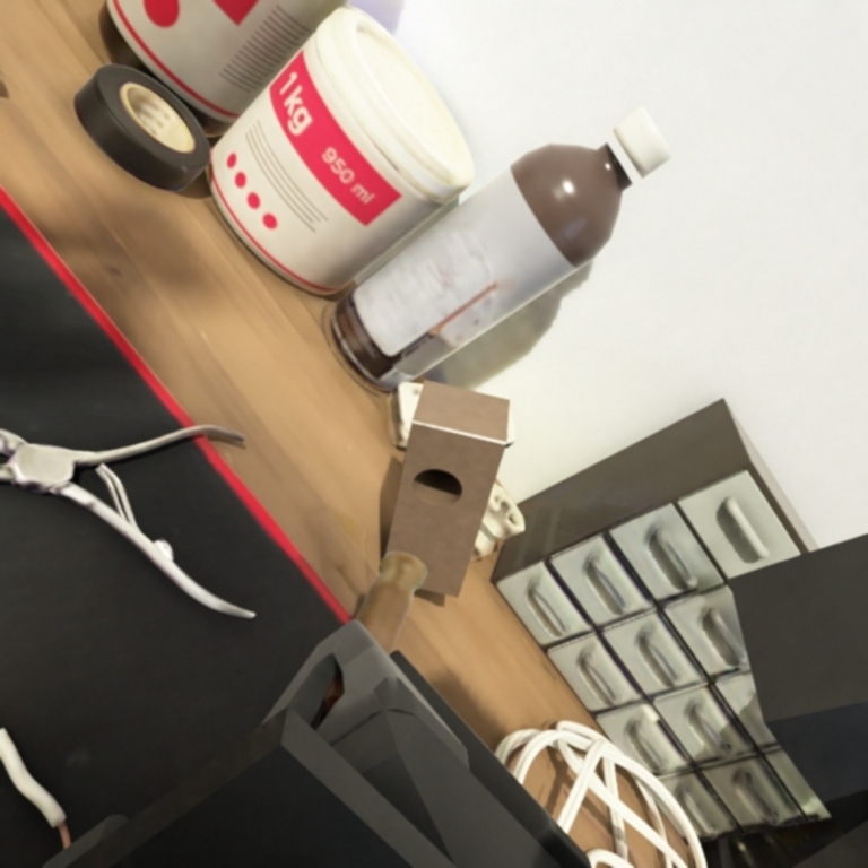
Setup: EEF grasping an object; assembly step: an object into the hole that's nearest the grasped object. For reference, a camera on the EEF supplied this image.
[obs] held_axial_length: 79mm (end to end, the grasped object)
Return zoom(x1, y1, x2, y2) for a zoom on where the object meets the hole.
zoom(290, 430, 570, 710)
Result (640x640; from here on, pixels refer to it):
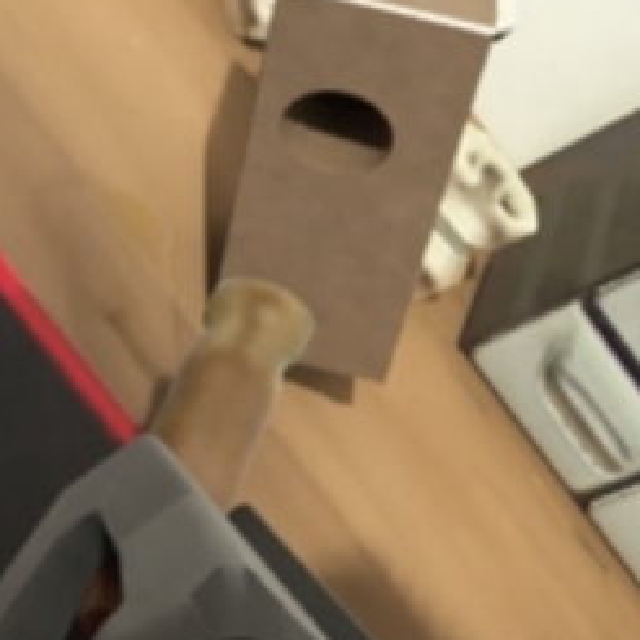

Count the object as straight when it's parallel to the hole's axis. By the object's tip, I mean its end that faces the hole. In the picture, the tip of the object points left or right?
right

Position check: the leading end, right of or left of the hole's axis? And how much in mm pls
left, 5.0 mm

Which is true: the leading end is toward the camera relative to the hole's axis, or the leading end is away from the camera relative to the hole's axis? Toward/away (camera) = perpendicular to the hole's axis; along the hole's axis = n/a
toward

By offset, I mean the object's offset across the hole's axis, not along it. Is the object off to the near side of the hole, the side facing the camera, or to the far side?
near

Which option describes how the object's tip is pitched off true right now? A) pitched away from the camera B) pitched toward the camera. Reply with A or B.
B

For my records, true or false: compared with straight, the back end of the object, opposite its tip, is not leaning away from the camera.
False

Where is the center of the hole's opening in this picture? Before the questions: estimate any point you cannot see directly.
(336, 133)

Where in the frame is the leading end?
(264, 307)

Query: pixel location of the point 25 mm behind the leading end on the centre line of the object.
(205, 448)

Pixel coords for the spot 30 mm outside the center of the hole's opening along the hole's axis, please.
(311, 250)

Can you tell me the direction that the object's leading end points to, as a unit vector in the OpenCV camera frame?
[0.28, -0.57, 0.77]

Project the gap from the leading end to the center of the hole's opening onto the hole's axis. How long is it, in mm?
50.9 mm

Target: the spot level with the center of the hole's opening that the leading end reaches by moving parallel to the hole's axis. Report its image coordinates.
(315, 96)
